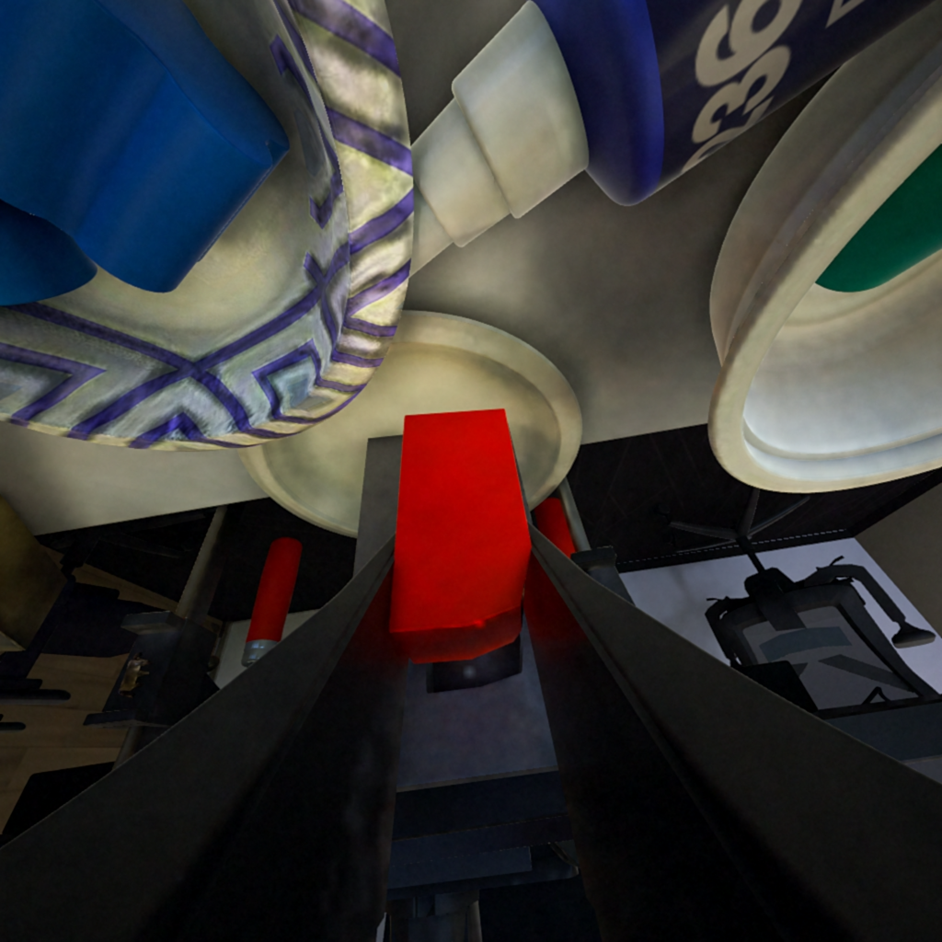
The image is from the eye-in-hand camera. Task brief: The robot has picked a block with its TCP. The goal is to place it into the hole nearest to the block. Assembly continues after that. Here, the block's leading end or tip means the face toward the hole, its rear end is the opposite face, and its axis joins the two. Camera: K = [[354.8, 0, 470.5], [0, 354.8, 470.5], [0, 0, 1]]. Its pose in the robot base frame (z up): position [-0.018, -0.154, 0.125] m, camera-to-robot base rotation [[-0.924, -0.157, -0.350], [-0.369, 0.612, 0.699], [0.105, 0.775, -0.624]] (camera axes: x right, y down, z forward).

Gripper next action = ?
Twist the block 2.1° counterclockwise, as seen from its rear end. Move the block 2 mm toward the camera. Then slide it straight in.

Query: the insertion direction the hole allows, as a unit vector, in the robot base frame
[-0.41, 0.91, 0.00]

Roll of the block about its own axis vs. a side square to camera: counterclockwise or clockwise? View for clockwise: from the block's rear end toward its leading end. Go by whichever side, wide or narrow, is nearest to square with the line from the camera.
Clockwise

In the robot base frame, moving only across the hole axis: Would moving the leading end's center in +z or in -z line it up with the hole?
+z

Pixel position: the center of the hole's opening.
(469, 583)

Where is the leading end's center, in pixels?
(464, 550)

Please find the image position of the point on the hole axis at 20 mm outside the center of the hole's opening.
(466, 558)

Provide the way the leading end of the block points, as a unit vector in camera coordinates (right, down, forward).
[0.03, 0.63, 0.78]

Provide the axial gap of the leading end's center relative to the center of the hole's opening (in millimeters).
22

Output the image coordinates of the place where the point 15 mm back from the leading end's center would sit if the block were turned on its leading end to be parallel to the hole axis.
(461, 525)

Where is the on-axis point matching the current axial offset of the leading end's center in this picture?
(466, 556)
